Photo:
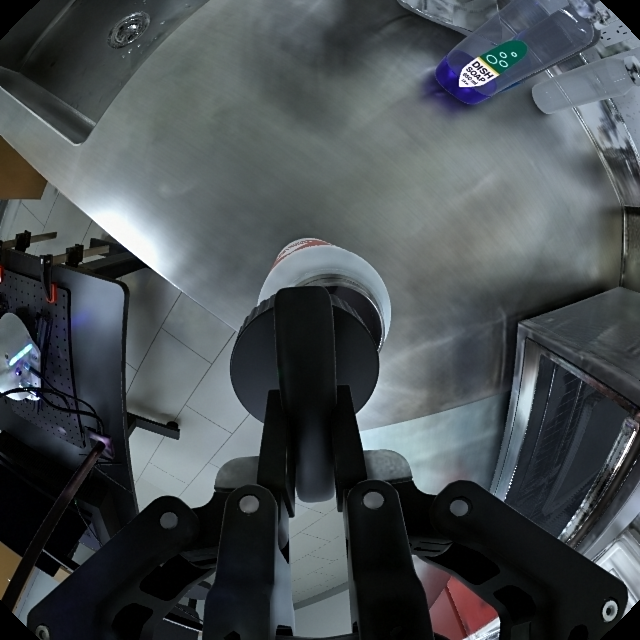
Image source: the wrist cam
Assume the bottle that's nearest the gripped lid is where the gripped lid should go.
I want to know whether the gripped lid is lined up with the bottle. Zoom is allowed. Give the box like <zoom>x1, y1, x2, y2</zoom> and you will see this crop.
<zoom>180, 190, 450, 460</zoom>
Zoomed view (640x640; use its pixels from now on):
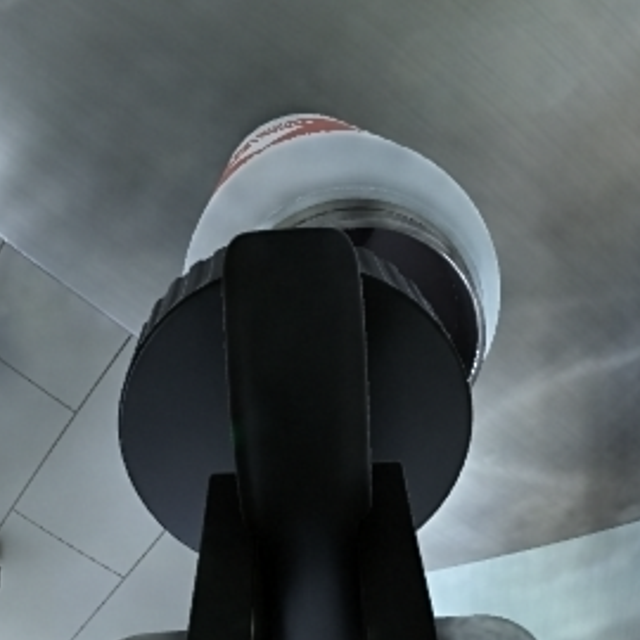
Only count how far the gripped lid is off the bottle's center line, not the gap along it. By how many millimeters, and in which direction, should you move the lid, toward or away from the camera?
2 mm toward the camera
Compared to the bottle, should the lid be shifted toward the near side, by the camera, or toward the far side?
Toward the near side, 2 mm.
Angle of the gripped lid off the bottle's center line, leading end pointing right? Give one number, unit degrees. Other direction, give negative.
0.3
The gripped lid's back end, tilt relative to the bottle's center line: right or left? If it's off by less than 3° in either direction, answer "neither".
neither
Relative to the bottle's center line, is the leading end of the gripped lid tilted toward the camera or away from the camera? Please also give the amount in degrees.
Toward, 0.4°
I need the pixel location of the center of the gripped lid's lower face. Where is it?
(292, 389)
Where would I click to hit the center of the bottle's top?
(361, 347)
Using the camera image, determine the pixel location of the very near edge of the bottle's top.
(335, 220)
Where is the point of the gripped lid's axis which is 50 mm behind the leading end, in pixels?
(305, 529)
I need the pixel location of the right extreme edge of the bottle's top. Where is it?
(486, 318)
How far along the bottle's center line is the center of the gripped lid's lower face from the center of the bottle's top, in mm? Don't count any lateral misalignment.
11 mm
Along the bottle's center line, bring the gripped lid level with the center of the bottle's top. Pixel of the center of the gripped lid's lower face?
(290, 370)
